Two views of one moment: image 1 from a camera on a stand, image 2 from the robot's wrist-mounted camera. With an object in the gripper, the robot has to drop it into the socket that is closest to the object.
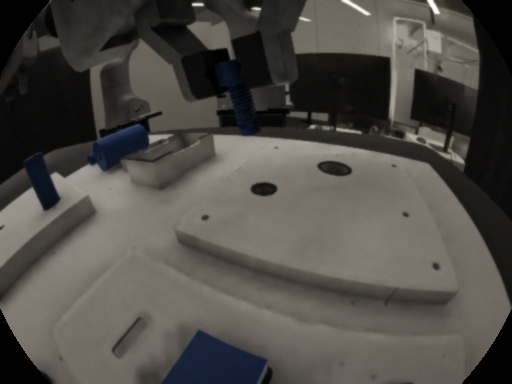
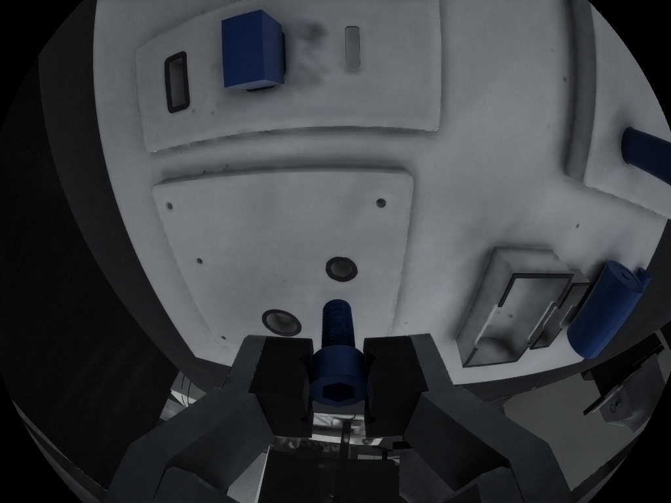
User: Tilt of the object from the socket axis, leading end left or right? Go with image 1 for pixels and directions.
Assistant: Right

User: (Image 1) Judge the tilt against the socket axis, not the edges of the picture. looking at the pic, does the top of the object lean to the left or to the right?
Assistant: left

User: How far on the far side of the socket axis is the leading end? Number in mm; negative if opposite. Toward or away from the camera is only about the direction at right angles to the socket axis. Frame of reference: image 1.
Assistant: -6.0

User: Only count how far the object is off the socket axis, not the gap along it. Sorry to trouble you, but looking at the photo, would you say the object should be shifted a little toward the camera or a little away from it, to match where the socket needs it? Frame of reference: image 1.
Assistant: away

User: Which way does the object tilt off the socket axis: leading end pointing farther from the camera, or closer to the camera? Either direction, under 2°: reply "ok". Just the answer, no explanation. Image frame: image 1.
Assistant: Farther
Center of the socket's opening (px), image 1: (263, 188)
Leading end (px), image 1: (250, 132)
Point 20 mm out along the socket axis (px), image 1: (262, 148)
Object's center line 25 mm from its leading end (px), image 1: (234, 70)
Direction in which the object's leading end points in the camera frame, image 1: [0.22, 0.78, 0.58]
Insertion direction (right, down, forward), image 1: [0.05, 0.85, 0.52]
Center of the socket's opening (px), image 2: (341, 269)
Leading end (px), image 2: (336, 309)
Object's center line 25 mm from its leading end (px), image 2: (338, 378)
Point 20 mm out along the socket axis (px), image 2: (335, 305)
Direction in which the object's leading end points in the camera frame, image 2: [-0.01, -0.40, 0.91]
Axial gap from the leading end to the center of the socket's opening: 28.8 mm
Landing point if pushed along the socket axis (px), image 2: (345, 254)
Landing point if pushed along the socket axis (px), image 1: (254, 195)

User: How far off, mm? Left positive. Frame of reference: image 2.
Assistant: -0.7 mm

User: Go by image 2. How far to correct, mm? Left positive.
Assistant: 0.7 mm

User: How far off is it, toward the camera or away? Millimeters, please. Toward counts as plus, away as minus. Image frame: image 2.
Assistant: +7.5 mm

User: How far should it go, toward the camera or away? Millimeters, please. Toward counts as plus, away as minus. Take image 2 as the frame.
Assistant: -7.5 mm
